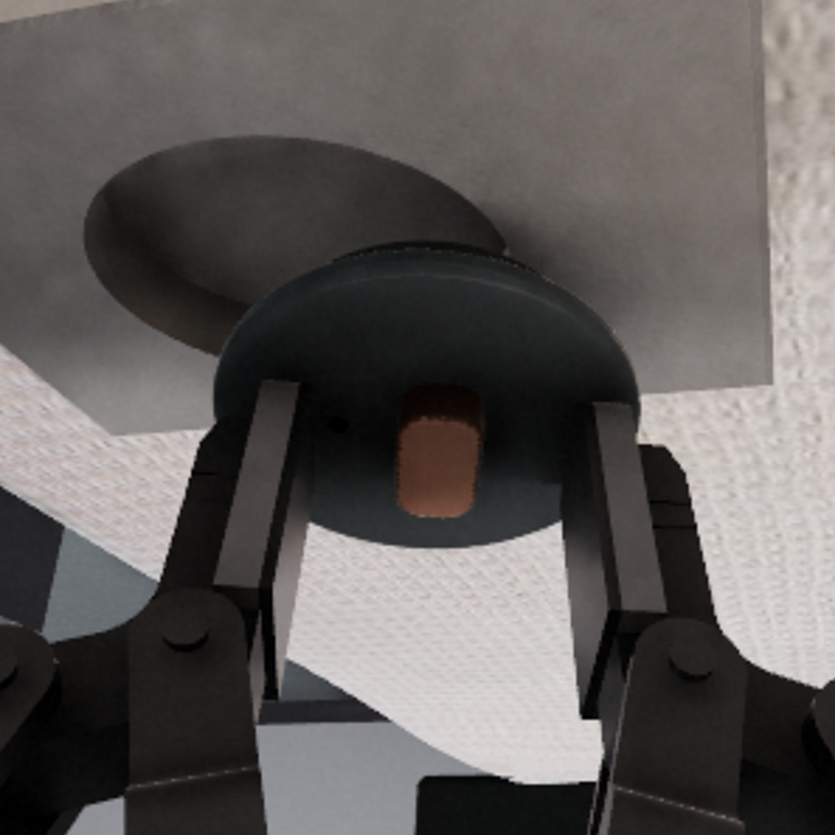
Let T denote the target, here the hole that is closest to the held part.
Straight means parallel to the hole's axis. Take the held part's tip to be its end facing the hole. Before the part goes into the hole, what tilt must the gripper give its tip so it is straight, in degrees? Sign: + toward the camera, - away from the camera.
+16°

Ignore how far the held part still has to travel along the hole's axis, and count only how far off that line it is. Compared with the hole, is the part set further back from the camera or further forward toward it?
Further back

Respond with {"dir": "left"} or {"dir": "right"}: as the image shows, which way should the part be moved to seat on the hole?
{"dir": "left"}

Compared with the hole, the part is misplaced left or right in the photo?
Right
